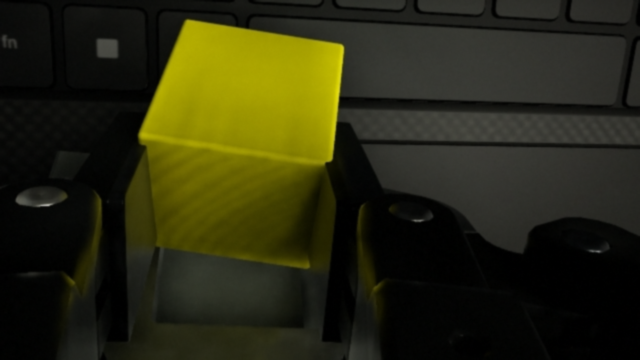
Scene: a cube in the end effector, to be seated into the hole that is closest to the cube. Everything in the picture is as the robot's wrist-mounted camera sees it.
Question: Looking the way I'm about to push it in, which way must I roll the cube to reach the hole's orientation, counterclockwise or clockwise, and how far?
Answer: Counterclockwise, 9°.
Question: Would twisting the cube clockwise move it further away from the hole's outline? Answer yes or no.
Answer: Yes
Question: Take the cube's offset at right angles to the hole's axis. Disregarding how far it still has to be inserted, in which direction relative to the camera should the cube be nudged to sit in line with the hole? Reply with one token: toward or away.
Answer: toward
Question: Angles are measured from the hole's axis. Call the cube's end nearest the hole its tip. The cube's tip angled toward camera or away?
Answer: away
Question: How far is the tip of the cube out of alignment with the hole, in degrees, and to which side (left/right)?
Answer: 4 degrees, right
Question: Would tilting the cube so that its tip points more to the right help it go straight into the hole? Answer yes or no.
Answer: no
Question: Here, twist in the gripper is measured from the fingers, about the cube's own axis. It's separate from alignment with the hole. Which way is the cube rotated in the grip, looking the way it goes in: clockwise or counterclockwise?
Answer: clockwise
